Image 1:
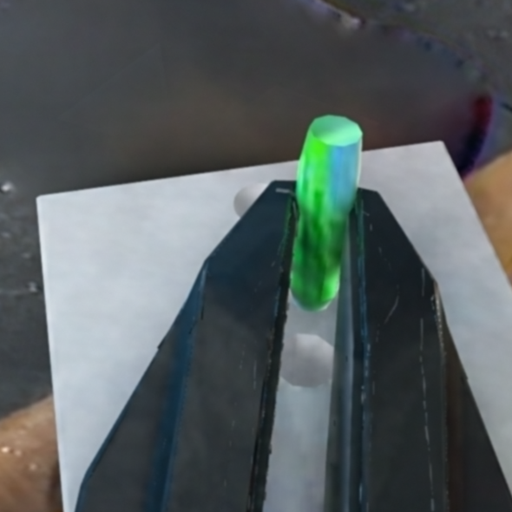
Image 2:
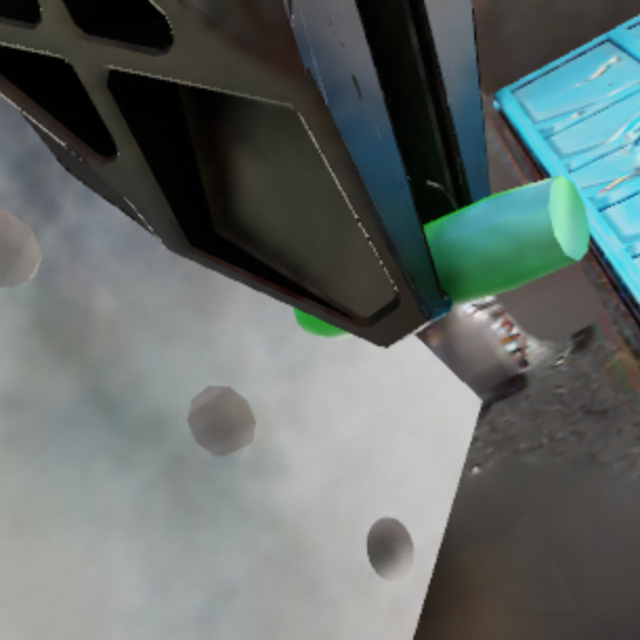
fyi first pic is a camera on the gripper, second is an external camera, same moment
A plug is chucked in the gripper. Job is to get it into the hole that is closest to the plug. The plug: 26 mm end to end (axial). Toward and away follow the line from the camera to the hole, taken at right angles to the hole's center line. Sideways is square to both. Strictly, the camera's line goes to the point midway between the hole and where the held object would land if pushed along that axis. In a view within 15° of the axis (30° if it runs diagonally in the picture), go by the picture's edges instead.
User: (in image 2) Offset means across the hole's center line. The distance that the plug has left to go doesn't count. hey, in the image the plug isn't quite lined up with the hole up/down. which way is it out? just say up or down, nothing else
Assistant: up
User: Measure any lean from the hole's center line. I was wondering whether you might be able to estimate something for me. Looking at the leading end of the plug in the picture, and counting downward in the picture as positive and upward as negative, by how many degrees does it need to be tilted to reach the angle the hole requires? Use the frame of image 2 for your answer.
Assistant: +10.0°
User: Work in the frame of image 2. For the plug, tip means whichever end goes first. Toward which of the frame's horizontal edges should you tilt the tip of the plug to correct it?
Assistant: Toward the bottom edge
